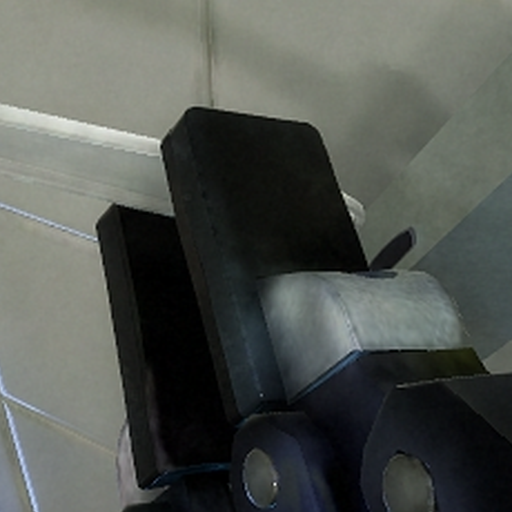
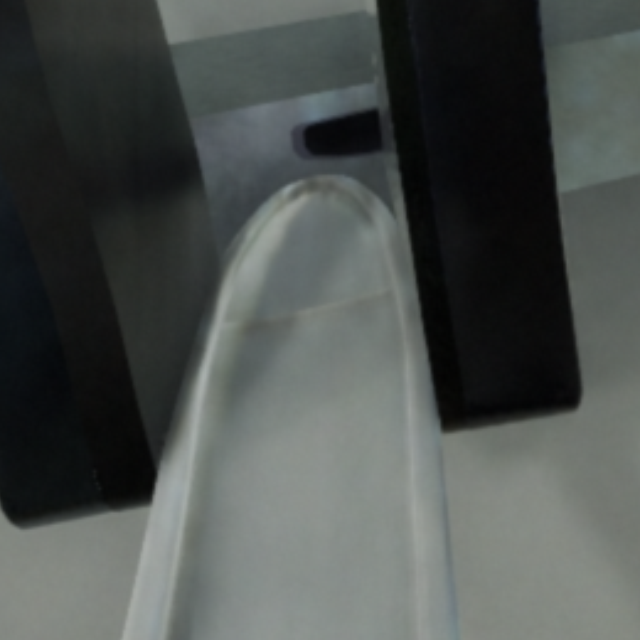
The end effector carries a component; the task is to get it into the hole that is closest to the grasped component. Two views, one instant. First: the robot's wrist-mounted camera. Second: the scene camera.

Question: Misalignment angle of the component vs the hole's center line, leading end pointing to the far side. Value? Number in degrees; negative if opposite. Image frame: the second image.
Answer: 5

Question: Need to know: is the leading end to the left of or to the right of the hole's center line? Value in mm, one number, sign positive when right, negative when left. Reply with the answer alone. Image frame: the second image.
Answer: -7.4

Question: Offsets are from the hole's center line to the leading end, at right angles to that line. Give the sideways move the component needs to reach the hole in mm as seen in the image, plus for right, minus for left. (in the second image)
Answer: +7.4 mm

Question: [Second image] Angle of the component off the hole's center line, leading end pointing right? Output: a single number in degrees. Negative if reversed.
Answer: 5
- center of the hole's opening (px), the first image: [385, 260]
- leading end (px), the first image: [360, 221]
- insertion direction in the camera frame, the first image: [0.91, 0.22, 0.36]
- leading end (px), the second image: [316, 186]
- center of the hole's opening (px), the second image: [382, 129]
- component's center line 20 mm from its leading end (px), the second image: [308, 290]
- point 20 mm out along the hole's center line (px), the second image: [425, 214]
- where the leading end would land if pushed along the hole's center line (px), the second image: [307, 151]
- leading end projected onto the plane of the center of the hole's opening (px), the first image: [409, 232]
